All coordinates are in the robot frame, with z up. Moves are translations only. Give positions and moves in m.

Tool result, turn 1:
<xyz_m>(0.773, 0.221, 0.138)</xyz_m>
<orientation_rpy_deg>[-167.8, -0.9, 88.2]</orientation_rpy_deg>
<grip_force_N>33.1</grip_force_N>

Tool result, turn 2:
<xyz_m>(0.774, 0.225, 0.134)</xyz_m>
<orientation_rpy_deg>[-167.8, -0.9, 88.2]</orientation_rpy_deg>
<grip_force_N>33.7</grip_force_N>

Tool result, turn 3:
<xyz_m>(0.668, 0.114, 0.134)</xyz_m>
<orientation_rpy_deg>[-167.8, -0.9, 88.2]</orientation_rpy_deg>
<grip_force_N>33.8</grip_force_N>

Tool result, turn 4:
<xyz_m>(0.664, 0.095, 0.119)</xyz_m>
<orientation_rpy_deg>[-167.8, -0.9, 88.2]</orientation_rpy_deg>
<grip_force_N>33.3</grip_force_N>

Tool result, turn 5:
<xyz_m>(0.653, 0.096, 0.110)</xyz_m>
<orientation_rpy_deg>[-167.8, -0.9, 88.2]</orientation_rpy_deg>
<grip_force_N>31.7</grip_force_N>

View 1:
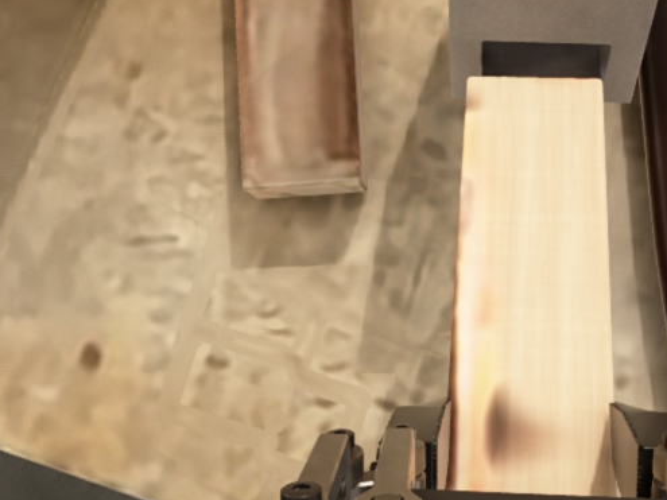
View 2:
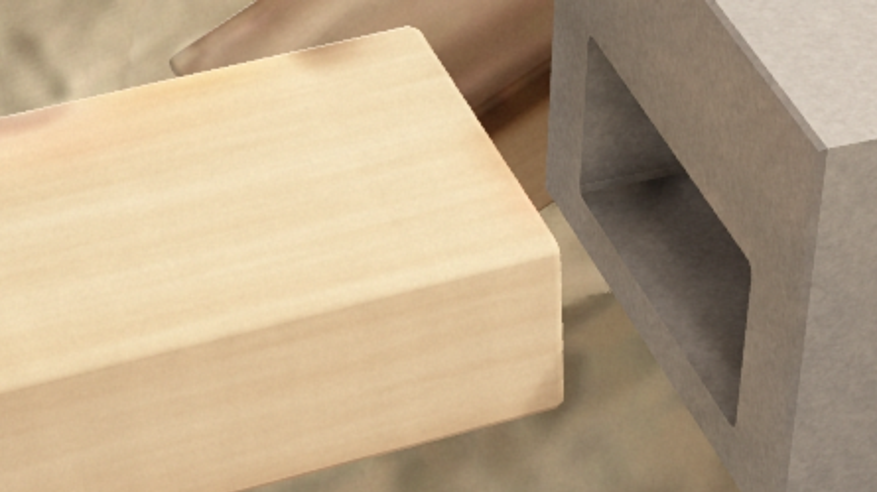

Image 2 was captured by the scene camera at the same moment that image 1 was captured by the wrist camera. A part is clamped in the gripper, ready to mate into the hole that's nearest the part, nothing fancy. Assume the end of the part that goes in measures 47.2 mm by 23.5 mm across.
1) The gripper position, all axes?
(0.653, 0.096, 0.110)
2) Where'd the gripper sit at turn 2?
(0.774, 0.225, 0.134)
